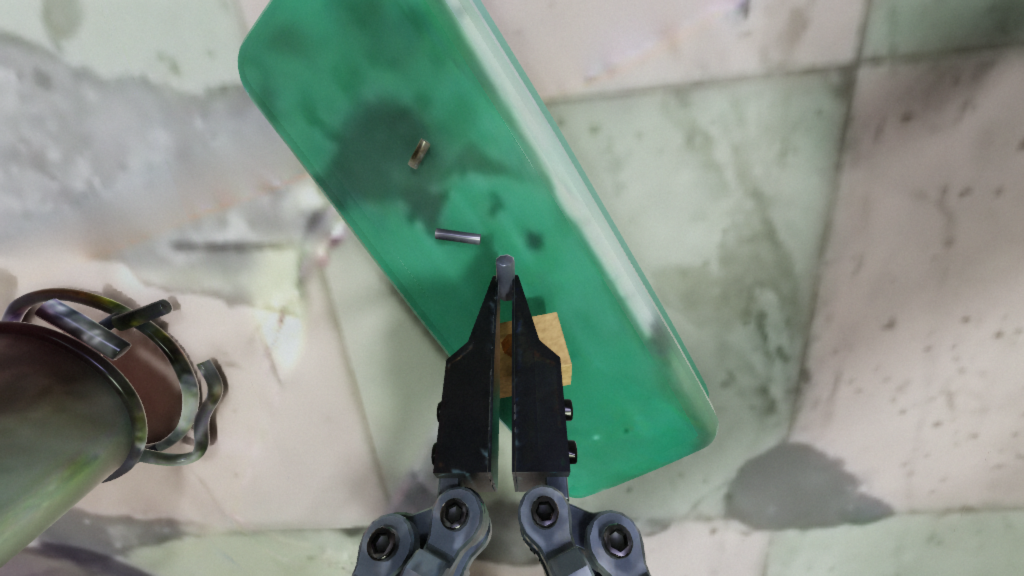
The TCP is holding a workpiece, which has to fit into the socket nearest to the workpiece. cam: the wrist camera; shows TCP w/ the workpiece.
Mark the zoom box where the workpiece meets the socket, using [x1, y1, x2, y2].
[450, 190, 620, 360]
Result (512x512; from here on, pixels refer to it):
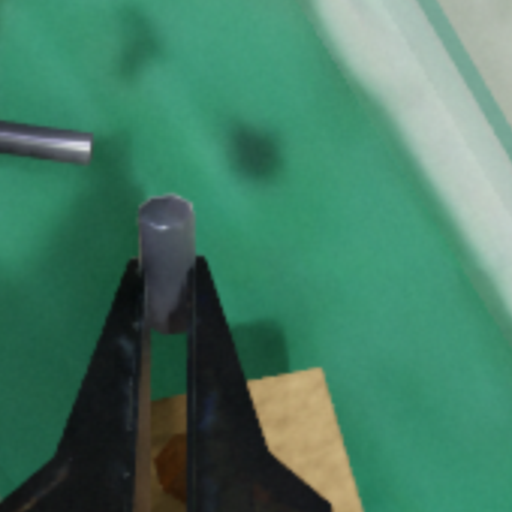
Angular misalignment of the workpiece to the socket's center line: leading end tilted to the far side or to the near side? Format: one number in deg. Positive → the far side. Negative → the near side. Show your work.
If it were straight, the workpiece would be seen about 37° from end-on
It's seen about 42° from end-on
Its back end leans 42 - 37 = 5° to the far side, so its leading end points to the near side
Answer: -5
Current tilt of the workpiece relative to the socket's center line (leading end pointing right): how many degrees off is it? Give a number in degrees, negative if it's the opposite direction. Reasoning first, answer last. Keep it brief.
Leading end at (170, 317)
10 mm back along its center line: (167, 251)
If it were straight, that would be at (160, 259)
The difference has a component of 8.9 px right
At about 9.82 px/mm, that's 8.9 / 9.82 = 0.9 mm
Its back end leans asin(0.9 / 10) = 5° that way, so its leading end points left
Answer: -5
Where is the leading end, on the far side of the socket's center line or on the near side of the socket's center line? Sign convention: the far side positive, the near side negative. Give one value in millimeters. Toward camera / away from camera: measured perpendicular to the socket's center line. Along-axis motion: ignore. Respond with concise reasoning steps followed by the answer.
Leading end at (170, 317), socket at (198, 466)
Gap along the axis ≈ 28.8 mm
Pushed straight in, it lands at (195, 448)
Its miss has a component of 18.3 px to the far side
Scale that way ≈ 6.88 px/mm
Offset = 18.3 / 6.88 = 2.7 mm
Answer: +2.7
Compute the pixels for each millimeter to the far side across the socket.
7.0
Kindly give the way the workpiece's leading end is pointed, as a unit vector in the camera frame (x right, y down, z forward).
[0.02, 0.68, 0.73]
